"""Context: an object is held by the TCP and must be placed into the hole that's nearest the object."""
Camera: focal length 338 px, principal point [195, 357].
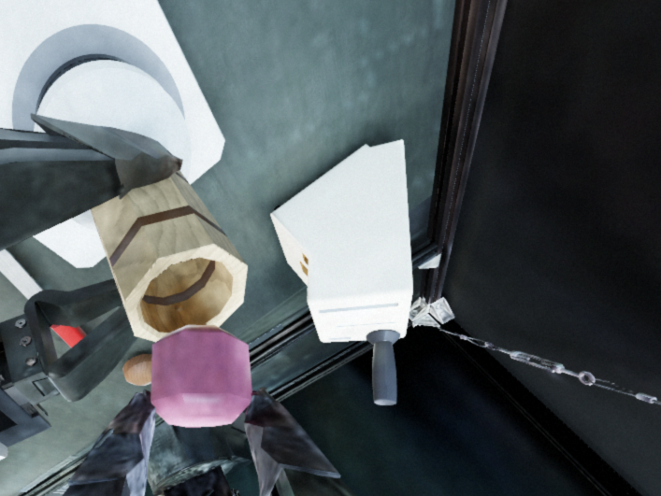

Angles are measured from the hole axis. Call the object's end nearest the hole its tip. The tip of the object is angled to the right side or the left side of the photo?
It is angled to the right side.
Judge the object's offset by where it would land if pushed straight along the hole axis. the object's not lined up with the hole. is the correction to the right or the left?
to the right
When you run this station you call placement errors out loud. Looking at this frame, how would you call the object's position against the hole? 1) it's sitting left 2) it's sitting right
1
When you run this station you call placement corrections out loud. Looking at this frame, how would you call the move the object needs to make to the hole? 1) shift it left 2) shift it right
2
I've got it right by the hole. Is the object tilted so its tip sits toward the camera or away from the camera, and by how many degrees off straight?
Tip toward the camera, 8°
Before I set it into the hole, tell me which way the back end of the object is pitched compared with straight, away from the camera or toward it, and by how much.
Away from the camera by 8°
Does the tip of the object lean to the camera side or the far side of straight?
It leans to the camera side, by 8°.
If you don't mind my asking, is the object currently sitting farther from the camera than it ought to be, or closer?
closer
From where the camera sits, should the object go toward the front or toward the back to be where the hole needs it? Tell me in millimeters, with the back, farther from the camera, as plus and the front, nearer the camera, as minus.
+4.4 mm
